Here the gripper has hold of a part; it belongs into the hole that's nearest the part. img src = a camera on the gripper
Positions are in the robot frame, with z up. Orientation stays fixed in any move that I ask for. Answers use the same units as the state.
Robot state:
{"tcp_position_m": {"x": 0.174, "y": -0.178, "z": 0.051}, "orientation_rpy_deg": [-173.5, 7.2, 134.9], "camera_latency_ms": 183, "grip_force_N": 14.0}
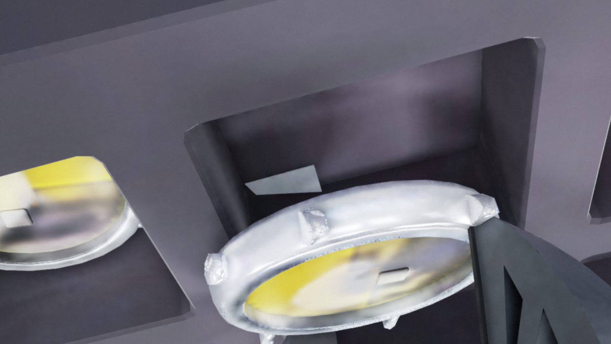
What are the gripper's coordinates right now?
{"x": 0.174, "y": -0.178, "z": 0.051}
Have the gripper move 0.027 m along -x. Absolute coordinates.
{"x": 0.147, "y": -0.178, "z": 0.051}
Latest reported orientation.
[-173.5, 7.2, 134.9]
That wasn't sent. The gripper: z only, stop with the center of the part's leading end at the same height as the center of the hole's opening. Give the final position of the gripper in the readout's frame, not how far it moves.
{"x": 0.174, "y": -0.178, "z": 0.043}
